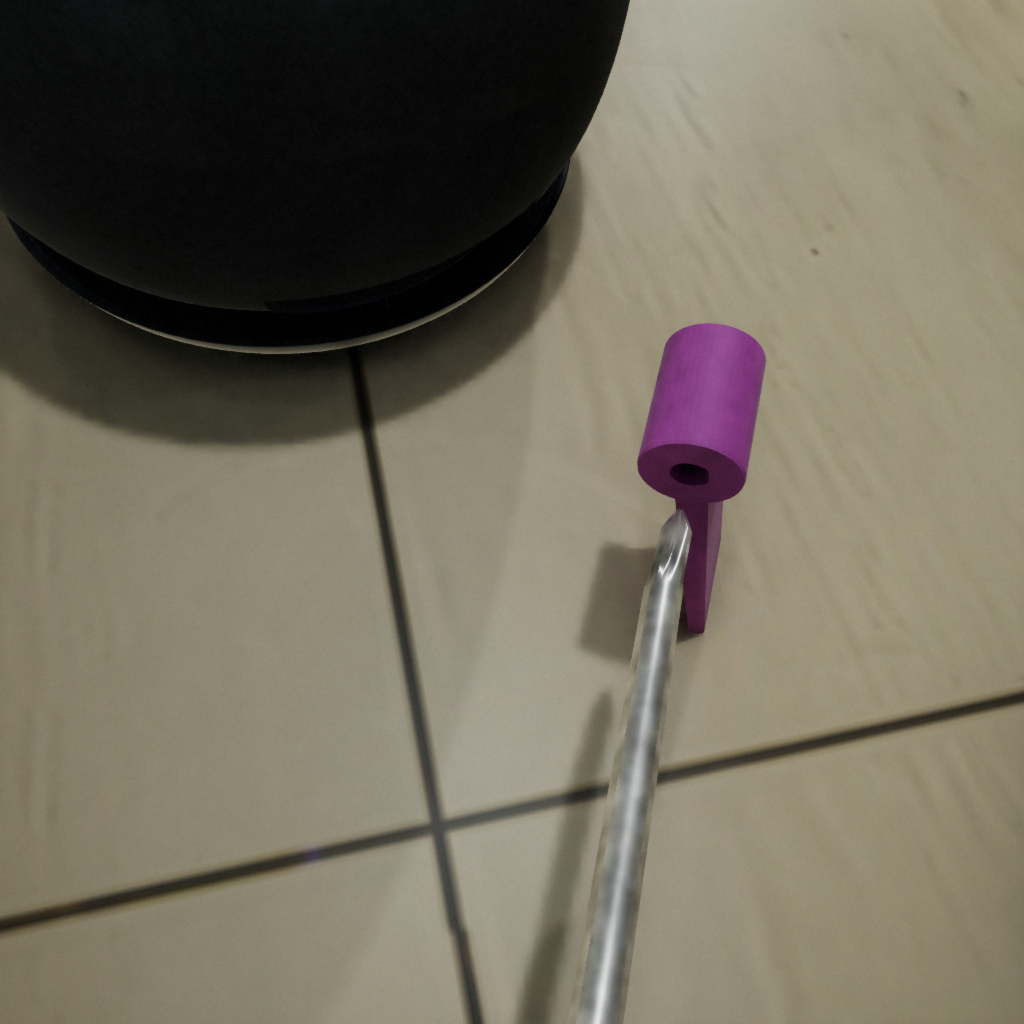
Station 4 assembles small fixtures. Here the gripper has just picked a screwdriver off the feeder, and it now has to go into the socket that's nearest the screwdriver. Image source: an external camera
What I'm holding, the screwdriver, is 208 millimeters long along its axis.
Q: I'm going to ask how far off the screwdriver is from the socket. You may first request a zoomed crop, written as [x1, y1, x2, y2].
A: [580, 430, 810, 660]
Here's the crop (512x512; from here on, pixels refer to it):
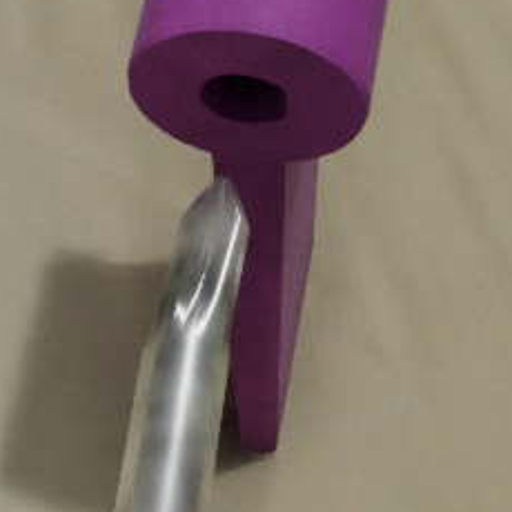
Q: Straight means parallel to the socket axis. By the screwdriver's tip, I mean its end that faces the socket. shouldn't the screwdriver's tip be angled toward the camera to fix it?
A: yes
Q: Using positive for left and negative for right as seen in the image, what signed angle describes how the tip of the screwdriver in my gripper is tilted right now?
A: 2°
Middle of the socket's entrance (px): (245, 99)
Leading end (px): (222, 181)
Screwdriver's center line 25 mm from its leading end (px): (174, 476)
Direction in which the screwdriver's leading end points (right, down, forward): [0.24, -0.73, 0.64]
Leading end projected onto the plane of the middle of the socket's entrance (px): (240, 98)
